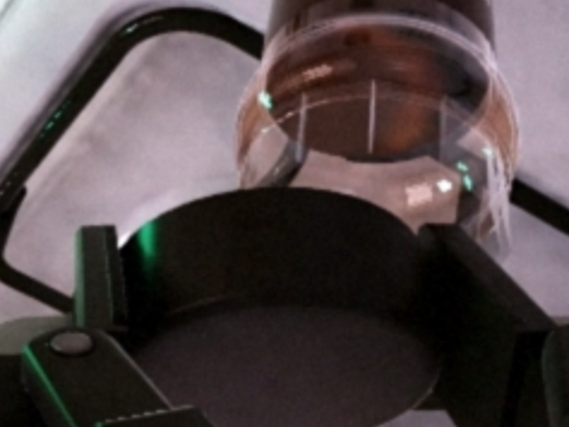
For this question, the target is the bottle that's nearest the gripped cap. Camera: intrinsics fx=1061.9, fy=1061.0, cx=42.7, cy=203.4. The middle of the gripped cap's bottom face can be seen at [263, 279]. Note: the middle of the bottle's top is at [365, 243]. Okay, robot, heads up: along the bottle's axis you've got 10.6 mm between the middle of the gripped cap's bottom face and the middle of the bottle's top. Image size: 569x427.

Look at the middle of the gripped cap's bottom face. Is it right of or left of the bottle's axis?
left
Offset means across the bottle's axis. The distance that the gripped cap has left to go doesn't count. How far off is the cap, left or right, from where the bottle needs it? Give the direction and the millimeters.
16 mm left
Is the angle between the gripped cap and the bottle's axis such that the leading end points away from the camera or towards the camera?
towards
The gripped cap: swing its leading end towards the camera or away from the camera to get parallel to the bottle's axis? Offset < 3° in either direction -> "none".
away
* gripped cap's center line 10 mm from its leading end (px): [268, 333]
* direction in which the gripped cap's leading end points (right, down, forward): [0.04, -0.80, 0.60]
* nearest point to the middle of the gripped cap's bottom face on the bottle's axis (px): [363, 293]
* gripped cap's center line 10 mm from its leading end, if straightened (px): [256, 329]
